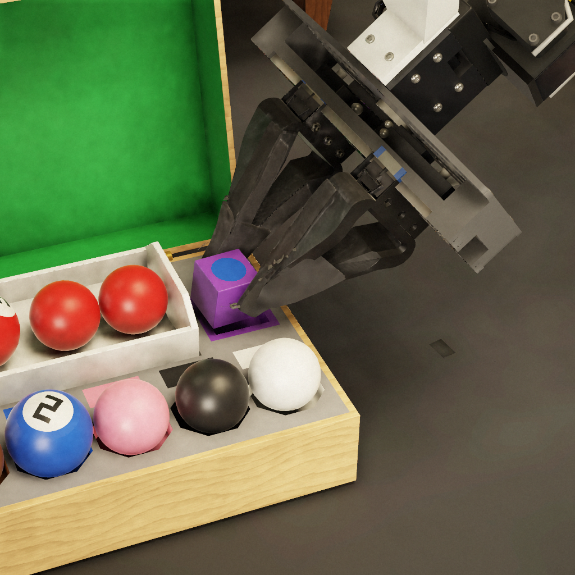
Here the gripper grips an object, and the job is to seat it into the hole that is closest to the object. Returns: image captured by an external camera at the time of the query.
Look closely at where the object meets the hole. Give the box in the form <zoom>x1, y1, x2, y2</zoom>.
<zoom>120, 210, 310, 400</zoom>
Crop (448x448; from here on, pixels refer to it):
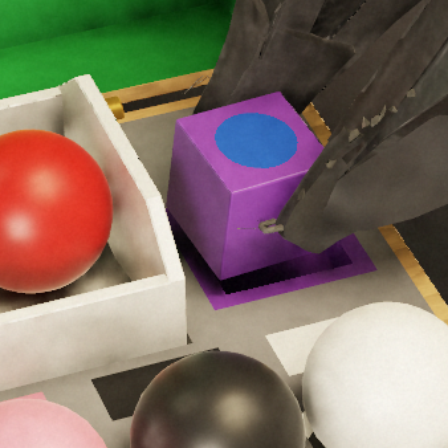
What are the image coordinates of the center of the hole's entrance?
(266,240)
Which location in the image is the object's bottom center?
(244,228)
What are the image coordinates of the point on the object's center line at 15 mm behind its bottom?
(252,168)
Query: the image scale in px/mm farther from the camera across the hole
3.3
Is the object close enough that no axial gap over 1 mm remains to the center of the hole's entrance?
No
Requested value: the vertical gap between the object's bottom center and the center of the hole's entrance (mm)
4.8
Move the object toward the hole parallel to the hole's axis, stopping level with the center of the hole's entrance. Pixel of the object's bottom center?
(244,249)
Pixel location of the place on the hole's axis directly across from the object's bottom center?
(266,219)
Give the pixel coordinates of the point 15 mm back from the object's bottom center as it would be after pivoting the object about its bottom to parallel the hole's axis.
(243,164)
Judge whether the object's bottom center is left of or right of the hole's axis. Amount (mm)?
4.1 mm left
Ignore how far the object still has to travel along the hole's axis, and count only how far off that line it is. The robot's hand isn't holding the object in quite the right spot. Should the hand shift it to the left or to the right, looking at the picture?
It should shift it to the right.
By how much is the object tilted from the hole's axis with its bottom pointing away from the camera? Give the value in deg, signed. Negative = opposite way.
5.0
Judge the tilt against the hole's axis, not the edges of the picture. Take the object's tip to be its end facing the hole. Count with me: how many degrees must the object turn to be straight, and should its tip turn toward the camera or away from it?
5.0 degrees, toward the camera.
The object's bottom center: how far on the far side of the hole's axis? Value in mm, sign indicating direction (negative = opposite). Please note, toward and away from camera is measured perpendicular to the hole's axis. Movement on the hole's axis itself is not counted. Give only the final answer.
-2.7
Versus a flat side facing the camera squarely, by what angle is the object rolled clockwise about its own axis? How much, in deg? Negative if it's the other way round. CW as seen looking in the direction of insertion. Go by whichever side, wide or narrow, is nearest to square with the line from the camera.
-33.6
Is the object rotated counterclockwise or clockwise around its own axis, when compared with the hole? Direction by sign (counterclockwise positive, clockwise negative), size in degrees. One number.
9.0
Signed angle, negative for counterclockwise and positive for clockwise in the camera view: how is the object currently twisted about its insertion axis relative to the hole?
-9.0°
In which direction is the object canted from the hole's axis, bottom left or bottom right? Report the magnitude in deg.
6.5 degrees left
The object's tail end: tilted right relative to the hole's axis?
Yes
